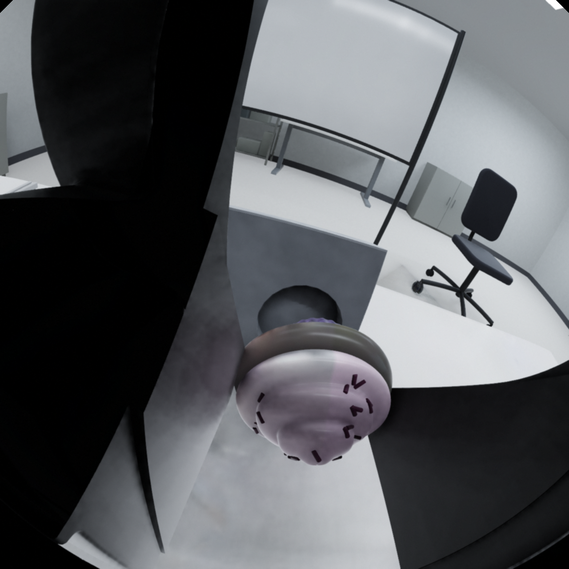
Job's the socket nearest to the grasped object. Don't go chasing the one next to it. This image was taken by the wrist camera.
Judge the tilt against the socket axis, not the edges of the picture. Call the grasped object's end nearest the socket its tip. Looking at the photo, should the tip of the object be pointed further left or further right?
It should be pointed further left.
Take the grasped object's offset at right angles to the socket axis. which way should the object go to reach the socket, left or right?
left
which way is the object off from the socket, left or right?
right
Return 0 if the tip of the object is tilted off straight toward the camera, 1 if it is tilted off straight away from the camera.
0
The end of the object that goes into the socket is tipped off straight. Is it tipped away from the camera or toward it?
toward
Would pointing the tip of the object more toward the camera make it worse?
Yes
